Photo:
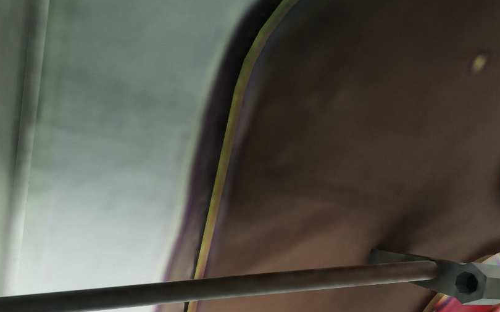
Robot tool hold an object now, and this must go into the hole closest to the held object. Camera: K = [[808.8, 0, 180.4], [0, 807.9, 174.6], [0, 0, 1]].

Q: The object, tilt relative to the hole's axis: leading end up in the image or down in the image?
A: up
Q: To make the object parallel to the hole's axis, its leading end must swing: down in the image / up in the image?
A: down
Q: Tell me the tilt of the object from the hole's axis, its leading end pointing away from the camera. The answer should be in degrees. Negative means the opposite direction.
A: 1
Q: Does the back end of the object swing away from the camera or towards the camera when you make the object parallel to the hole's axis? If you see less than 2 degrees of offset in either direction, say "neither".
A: neither
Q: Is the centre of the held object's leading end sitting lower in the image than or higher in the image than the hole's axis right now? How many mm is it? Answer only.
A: higher, 3.5 mm
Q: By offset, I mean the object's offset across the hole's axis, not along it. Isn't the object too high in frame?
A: Yes
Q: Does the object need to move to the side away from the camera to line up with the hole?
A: No
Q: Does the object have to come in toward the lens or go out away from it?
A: in
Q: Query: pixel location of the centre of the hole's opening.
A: (466, 283)
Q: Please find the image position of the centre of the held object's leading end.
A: (432, 269)
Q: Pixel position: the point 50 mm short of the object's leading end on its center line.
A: (366, 275)
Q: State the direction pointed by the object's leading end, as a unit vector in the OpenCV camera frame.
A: [0.63, 0.05, 0.78]
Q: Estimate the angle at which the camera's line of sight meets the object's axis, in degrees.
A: 22 degrees
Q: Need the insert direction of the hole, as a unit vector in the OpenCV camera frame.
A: [0.64, 0.13, 0.76]
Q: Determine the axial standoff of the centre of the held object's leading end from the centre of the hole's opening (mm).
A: 1.3 mm
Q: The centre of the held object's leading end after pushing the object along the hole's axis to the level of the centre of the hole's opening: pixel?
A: (433, 269)
